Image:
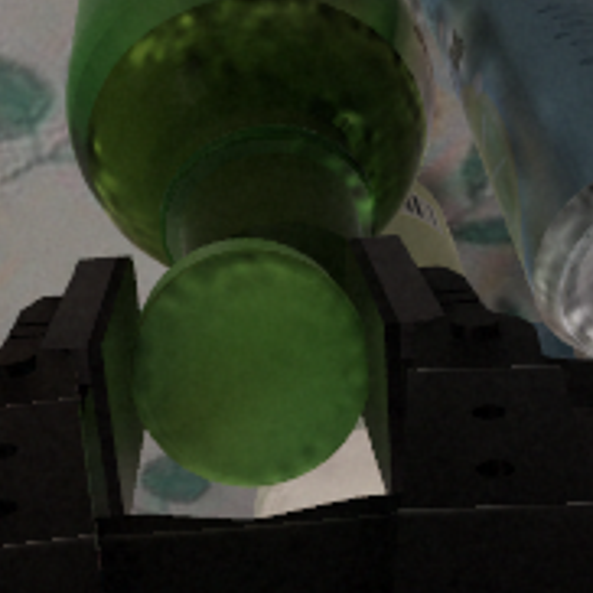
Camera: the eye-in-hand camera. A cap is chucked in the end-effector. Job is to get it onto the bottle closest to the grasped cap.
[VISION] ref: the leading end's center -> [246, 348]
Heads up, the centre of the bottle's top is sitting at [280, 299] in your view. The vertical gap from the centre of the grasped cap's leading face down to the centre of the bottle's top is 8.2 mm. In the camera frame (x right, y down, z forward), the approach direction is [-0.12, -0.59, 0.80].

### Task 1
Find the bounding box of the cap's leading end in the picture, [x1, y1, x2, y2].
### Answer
[134, 238, 356, 456]
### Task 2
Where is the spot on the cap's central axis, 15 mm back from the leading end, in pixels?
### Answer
[250, 368]
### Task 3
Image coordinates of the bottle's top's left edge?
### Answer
[185, 311]
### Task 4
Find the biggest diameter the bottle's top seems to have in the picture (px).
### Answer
190 px
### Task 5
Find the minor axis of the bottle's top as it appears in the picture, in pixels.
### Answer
146 px
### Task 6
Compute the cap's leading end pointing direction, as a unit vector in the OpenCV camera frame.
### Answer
[-0.09, -0.06, 0.99]
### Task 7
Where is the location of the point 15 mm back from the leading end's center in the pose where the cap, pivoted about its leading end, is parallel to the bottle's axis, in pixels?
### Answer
[255, 429]
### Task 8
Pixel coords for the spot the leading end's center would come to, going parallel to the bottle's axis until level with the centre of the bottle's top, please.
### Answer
[241, 309]
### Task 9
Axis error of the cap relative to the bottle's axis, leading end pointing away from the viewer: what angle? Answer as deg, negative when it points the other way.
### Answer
+33
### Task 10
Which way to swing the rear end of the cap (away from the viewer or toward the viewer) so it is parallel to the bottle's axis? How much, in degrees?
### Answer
Away, 33°
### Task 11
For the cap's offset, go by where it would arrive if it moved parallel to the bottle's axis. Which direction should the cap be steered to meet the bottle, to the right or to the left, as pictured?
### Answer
It should be steered to the right.
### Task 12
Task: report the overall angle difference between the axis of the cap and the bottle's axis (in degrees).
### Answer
33°
